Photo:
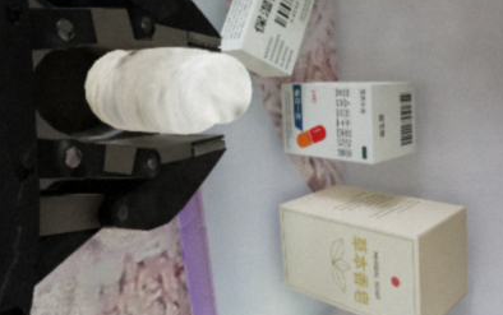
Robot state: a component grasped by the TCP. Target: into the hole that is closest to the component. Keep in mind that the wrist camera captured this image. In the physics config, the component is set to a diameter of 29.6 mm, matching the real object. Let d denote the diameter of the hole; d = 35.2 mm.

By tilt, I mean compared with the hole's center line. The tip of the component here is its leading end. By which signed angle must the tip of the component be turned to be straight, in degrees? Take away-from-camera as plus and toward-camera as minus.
+8.4°

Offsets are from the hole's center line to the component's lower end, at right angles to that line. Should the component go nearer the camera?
Yes

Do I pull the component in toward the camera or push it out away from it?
Pull it in toward the camera, 9.5 mm.
